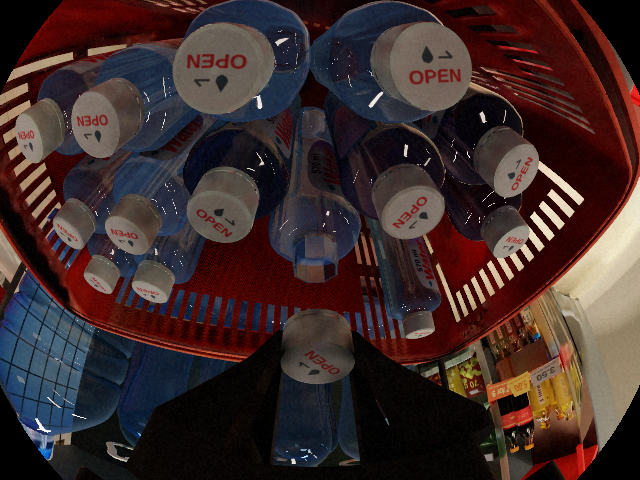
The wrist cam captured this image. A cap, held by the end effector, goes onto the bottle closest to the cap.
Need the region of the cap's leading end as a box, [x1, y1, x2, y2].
[282, 307, 350, 354]
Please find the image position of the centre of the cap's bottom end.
(316, 333)
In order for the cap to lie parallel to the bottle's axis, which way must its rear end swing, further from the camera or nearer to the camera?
Further
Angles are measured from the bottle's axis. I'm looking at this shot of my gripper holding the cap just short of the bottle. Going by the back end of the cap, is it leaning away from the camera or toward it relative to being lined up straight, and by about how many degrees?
Toward the camera, 22.5°
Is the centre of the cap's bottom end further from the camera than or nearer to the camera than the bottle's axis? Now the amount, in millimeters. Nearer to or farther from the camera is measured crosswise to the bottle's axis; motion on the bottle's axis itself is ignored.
0 mm
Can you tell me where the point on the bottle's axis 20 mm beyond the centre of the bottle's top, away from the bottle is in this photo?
(316, 302)
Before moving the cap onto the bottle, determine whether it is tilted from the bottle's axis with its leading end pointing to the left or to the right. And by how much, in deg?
Right, 0.5 degrees
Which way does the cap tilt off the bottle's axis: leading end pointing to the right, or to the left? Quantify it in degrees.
Right, 0.5 degrees
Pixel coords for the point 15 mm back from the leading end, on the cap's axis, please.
(317, 358)
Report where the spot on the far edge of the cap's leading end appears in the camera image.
(317, 354)
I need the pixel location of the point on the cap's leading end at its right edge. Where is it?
(350, 331)
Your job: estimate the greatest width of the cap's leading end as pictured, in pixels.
68 px
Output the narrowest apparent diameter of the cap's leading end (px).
46 px
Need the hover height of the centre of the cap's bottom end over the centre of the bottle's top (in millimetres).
37 mm
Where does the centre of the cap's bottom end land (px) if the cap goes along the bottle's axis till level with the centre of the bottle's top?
(314, 270)
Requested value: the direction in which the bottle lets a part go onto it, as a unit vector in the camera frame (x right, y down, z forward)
[-0.04, -0.72, 0.69]
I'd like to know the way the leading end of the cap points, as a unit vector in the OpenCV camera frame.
[-0.03, -0.41, 0.91]
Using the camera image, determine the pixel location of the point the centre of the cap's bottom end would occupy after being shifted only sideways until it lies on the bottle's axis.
(318, 333)
